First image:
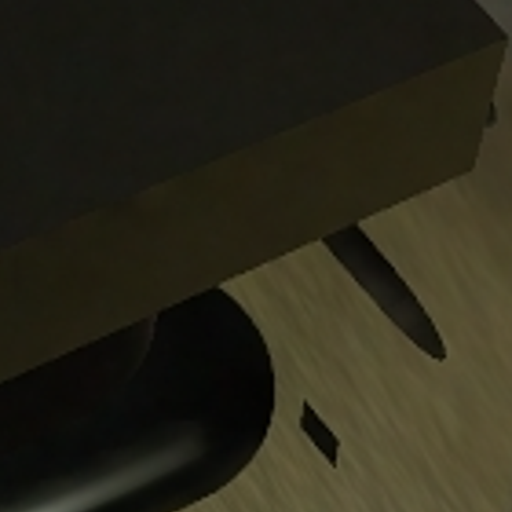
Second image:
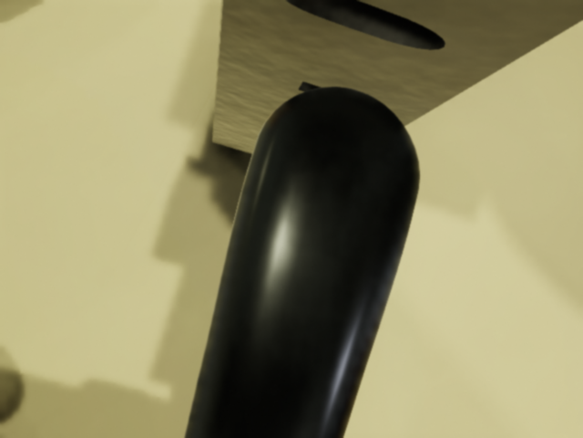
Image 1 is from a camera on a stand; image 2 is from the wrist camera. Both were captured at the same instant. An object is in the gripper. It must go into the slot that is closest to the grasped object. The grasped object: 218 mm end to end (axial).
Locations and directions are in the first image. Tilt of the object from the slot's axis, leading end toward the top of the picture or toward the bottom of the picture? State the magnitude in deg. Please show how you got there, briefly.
Leading end at [249, 317]
10 mm back along its center line: [128, 377]
If it were straight, that would be at [129, 386]
The difference has a component of 7.8 px toward the top of the picture
At about 14.58 px/mm, that's 7.8 / 14.58 = 0.5 mm
Its back end leans asin(0.5 / 10) = 3° that way, so its leading end points toward the bottom of the picture
=> 3 degrees down
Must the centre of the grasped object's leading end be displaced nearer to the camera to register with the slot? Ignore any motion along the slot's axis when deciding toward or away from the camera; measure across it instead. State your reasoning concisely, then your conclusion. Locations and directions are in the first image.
The first image: leading end at [249, 317], slot at [346, 241]
The second image: leading end at [358, 91], slot at [361, 18]
Let g be the gap along the axis, d the offset away from the first image's camera, and s the offset downward in the first image
s ≈ 1.2 mm
In the first image it looks 8.6 mm out along the axis: 0.93 g + 0.37 d = 8.6
In the second image it looks 1.9 mm across the axis (right is positive): -0.59 d + 0.81 s = 1.9
Solving: g = 9.9 mm, d = -1.6 mm
=> no
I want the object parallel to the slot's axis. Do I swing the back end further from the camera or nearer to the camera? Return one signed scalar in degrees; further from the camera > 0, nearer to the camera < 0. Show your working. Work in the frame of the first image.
If it were straight, the object would be seen about 71° from end-on
It's seen about 66° from end-on
Its back end leans 71 - 66 = 5° nearer to the camera, so its leading end points further from the camera
=> 5
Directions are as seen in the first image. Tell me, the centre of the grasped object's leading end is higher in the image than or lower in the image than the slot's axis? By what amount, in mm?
1.2 mm lower
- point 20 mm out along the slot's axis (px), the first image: [113, 375]
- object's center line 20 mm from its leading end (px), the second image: [320, 243]
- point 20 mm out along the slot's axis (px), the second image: [323, 164]
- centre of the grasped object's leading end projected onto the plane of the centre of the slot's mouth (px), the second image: [376, 19]
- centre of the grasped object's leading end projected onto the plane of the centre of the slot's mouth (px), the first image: [362, 251]
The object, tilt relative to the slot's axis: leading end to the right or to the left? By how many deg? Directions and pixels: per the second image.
0 degrees
